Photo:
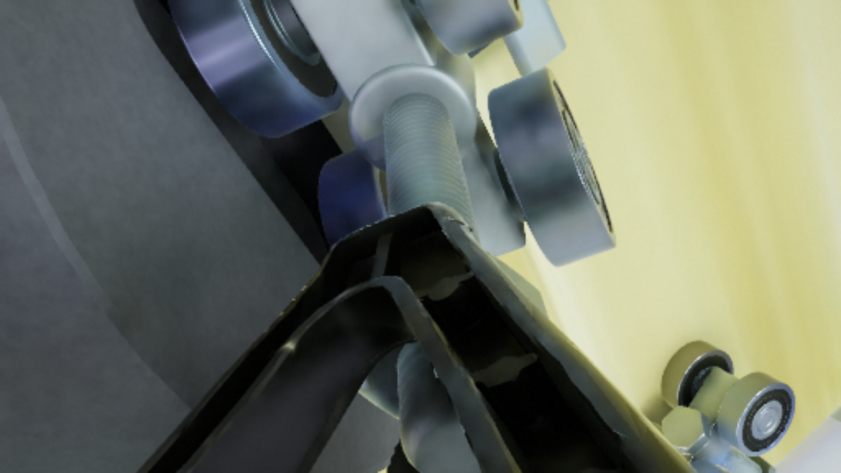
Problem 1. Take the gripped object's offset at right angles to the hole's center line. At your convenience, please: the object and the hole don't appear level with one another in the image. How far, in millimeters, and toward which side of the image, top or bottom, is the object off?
Toward the bottom, 5.4 mm
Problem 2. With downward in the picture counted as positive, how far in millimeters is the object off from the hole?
+5.4 mm
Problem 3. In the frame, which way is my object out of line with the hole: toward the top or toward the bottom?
bottom
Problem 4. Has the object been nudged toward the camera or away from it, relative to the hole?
Away from it
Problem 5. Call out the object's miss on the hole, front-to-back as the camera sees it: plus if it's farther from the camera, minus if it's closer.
+1.6 mm
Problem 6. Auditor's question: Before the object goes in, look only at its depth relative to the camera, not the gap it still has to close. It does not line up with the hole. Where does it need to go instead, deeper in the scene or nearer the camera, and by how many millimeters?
Nearer the camera, 1.6 mm
